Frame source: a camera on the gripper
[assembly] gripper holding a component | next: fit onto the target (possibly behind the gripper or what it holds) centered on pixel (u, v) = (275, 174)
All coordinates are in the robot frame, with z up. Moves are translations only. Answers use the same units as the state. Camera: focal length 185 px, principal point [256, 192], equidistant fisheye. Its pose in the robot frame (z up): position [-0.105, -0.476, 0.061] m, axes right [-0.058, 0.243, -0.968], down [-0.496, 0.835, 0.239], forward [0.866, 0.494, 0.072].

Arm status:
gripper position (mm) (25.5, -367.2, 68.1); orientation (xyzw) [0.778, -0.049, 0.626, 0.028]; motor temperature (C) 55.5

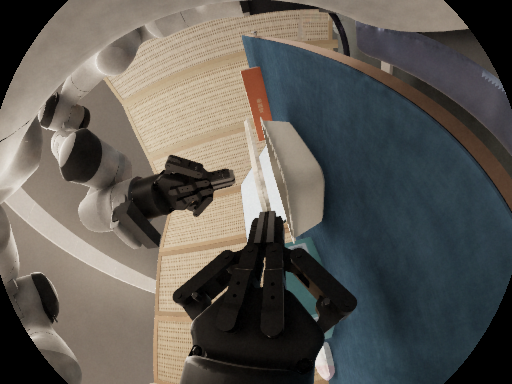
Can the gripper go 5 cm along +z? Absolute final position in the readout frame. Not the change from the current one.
(25.5, -367.2, 118.1)
